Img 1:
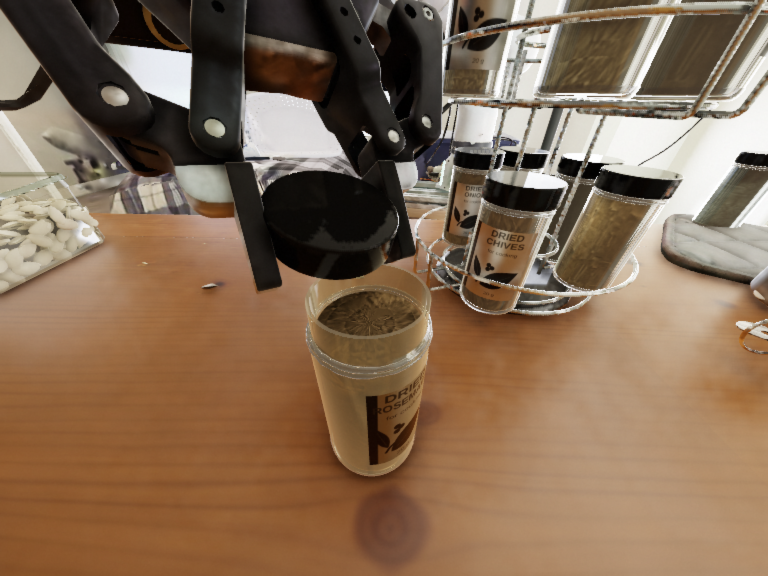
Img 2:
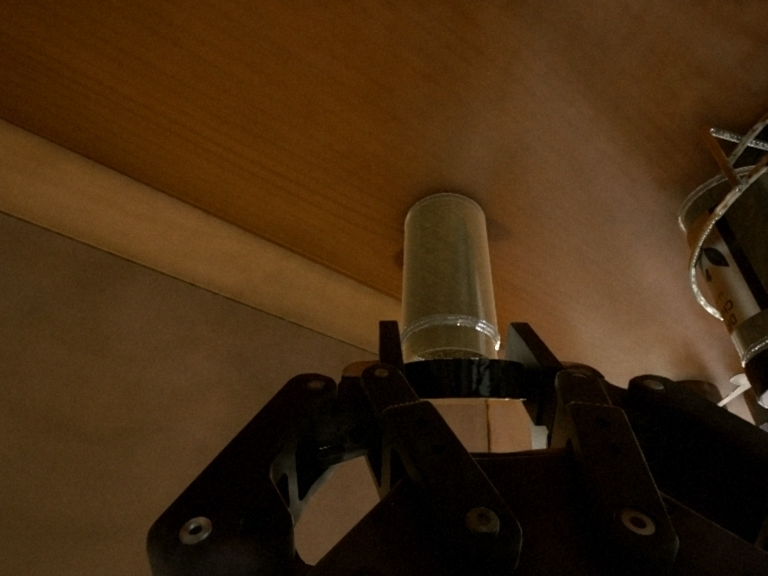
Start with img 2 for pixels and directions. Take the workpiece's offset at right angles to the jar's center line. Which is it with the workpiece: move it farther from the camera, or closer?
Move it farther from the camera, 25.8 mm.

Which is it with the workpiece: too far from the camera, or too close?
Too close to the camera, 25.8 mm.

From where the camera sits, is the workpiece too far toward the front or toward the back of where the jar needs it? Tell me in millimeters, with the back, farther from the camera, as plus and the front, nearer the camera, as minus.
-25.8 mm

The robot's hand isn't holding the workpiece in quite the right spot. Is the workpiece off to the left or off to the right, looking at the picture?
It's off to the right.

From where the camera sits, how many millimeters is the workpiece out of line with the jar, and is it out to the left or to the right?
3.4 mm, to the right

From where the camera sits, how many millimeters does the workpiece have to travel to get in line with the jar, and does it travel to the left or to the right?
3.4 mm, to the left

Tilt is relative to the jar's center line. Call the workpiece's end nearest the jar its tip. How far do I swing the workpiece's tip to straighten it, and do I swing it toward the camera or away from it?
19°, away from the camera

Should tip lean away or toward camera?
away

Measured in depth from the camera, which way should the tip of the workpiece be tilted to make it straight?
Away from the camera
